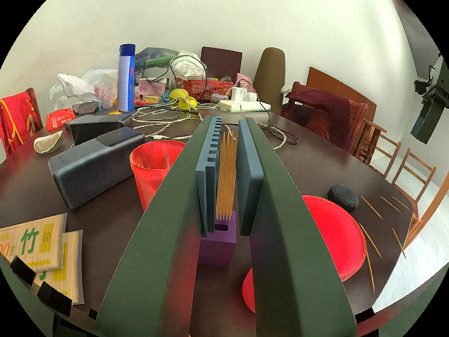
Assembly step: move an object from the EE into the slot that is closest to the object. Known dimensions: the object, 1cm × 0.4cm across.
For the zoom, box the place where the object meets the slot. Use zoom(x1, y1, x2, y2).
zoom(170, 160, 270, 260)
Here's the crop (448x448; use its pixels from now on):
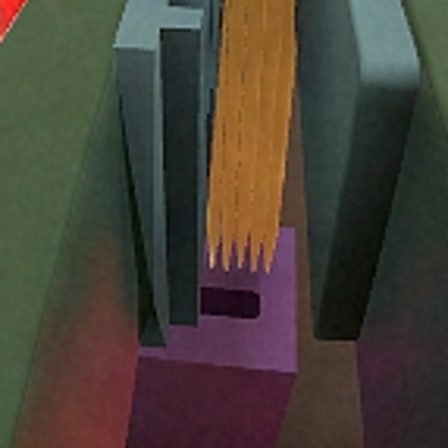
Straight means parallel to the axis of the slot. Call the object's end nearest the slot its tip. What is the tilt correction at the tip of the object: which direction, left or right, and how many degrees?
Left, 4°
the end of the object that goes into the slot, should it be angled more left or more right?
left
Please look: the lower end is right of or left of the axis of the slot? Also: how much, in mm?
right, 1.7 mm
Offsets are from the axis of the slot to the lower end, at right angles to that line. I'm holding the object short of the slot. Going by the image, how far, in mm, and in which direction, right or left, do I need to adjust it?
1.7 mm, left
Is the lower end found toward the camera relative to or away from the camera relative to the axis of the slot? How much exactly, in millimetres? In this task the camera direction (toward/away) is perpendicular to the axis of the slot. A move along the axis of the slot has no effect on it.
away, 4.5 mm
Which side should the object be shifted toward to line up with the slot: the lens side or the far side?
the lens side
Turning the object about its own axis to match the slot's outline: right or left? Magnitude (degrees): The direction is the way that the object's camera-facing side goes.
left, 1°
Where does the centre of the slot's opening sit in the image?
[222, 302]
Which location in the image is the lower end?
[239, 267]
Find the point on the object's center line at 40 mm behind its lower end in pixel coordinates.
[254, 41]
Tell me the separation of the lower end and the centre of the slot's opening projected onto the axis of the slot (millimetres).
3.4 mm
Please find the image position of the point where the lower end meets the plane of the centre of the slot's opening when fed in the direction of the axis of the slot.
[237, 281]
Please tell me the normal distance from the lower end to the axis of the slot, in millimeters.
4.8 mm
